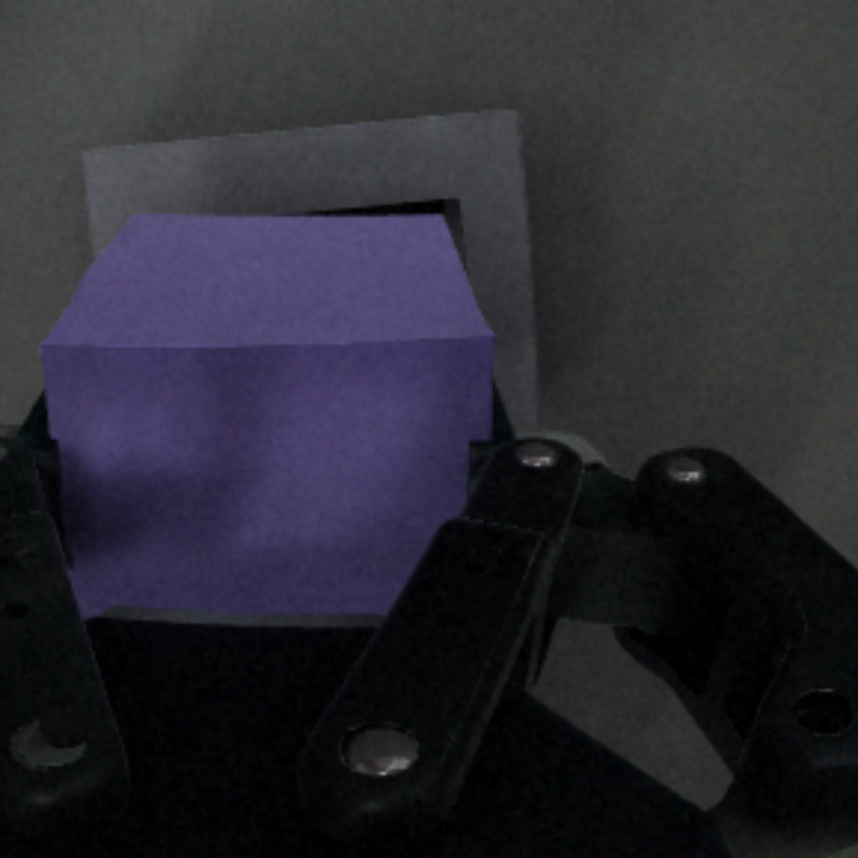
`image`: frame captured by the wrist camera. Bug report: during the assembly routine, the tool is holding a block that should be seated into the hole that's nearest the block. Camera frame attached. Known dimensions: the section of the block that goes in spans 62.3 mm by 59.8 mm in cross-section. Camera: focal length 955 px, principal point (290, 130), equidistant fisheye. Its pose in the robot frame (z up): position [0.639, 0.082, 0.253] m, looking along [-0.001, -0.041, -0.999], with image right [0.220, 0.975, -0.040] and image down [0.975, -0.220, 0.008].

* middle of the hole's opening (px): (330, 348)
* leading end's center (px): (290, 356)
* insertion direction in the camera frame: [0.04, -0.01, 1.00]
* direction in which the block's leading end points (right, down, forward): [0.05, -0.17, 0.98]
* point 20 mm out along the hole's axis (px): (329, 371)
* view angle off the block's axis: 24 deg

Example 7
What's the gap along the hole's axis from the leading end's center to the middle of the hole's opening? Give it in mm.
Unclear from nearly end-on: roughly 13 to 35 mm. A look from the side would settle it.
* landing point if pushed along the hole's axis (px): (294, 336)

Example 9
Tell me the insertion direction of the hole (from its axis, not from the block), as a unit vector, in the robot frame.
[0.00, 0.00, -1.00]

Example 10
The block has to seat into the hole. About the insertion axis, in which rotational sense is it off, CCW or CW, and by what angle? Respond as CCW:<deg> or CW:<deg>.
CW:5

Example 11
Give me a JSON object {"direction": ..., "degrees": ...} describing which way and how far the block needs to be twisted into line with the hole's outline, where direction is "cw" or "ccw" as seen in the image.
{"direction": "ccw", "degrees": 5}

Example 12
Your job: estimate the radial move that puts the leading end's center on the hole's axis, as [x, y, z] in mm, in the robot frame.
[4.3, 7.0, 0.0]

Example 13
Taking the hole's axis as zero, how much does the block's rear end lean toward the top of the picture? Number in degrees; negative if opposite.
-9

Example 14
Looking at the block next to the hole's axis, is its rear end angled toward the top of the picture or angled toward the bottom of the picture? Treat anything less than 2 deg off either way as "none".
down

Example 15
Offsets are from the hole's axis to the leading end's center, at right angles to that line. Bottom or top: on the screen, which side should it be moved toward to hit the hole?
bottom

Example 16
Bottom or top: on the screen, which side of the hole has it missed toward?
top
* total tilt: 9 deg
